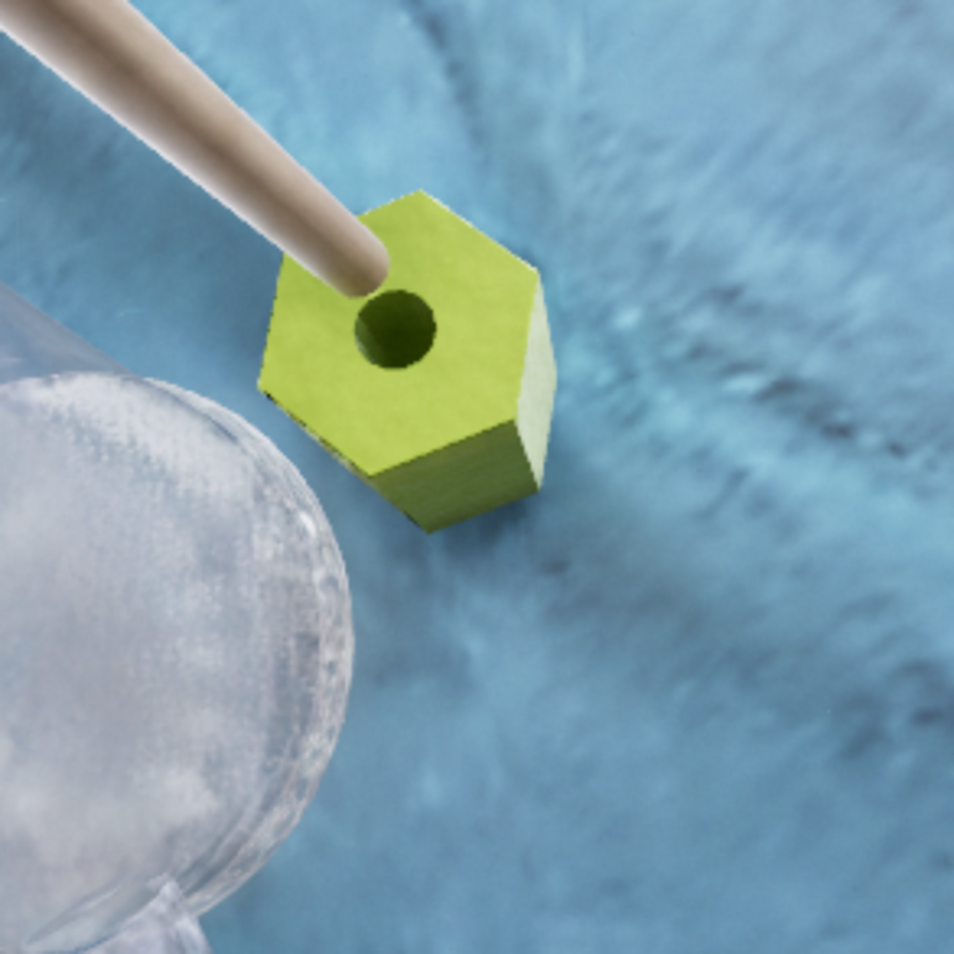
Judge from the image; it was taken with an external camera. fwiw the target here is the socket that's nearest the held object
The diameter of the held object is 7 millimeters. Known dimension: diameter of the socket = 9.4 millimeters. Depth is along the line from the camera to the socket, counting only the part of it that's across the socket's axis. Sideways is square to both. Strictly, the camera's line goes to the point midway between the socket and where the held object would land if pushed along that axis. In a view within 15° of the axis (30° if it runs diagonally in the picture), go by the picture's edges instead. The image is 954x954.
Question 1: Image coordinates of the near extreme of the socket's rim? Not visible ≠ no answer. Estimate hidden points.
(415, 364)
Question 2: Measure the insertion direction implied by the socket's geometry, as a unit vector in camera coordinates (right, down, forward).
[0.23, 0.21, 0.95]
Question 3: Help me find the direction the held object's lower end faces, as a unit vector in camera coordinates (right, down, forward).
[0.40, 0.20, 0.89]
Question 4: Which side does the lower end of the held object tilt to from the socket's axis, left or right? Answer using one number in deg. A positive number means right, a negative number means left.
9
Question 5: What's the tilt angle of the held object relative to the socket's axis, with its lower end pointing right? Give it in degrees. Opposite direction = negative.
9
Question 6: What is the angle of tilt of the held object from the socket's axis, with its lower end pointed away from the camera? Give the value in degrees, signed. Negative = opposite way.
-5
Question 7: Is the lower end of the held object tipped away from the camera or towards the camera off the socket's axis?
towards
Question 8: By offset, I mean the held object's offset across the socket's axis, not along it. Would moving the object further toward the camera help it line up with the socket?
Yes
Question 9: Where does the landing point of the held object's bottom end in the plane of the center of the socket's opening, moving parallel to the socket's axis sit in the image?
(377, 298)
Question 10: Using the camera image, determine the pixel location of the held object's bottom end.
(360, 268)
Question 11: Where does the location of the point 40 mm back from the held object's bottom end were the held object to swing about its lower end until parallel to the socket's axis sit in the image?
(260, 95)
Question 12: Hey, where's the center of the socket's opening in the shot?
(394, 329)
